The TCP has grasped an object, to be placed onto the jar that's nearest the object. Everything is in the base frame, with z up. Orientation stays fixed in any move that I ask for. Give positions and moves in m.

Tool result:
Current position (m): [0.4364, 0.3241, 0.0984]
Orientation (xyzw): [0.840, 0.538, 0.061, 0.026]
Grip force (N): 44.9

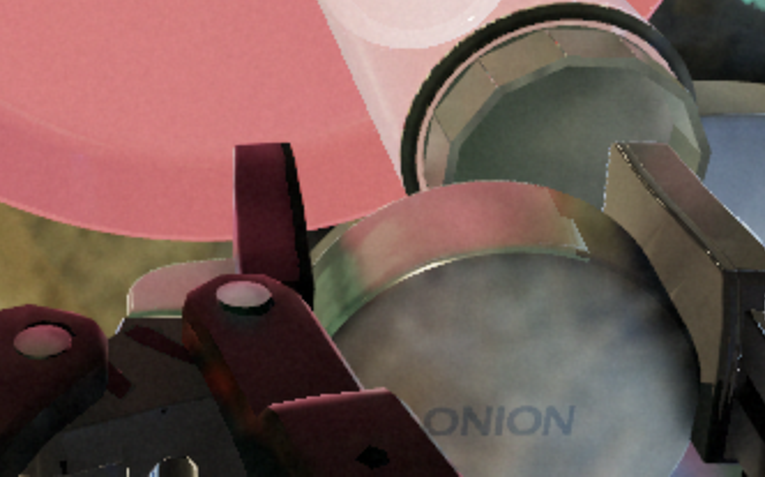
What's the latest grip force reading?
44.9 N

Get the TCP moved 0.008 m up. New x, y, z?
[0.4364, 0.3241, 0.1064]
